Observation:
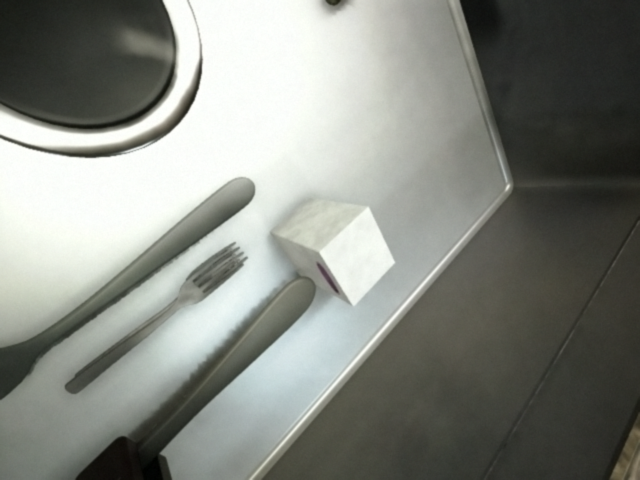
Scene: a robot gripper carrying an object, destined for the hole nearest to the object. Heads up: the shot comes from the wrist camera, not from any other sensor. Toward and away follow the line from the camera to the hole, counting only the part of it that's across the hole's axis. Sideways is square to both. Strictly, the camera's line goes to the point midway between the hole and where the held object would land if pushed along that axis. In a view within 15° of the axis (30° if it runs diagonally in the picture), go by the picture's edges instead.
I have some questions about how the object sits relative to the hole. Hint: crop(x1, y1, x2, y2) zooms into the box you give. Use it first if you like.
crop(140, 190, 340, 390)
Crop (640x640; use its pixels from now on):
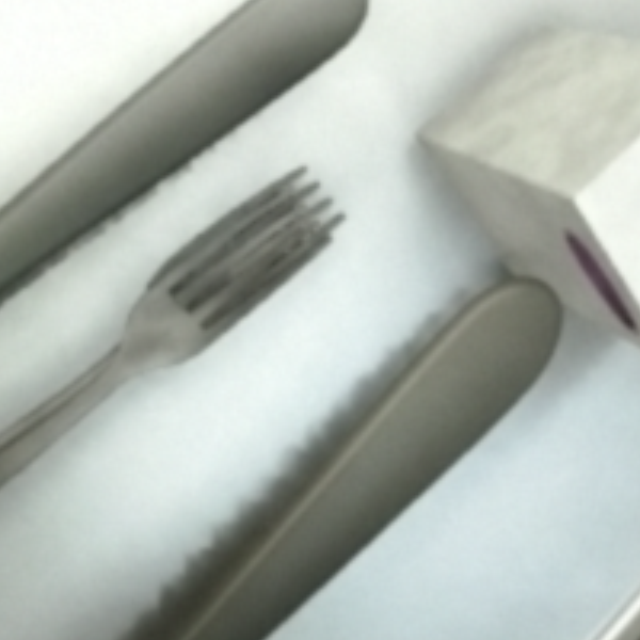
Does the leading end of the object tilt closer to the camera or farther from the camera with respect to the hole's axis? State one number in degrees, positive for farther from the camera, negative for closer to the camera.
-1
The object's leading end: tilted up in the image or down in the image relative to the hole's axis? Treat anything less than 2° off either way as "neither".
neither
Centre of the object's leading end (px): (553, 290)
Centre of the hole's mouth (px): (601, 283)
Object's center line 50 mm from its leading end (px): (312, 530)
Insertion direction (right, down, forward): [0.70, -0.64, 0.32]
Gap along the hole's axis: 7 mm
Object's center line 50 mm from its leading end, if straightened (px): (308, 526)
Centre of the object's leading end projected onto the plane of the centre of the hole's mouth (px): (582, 262)
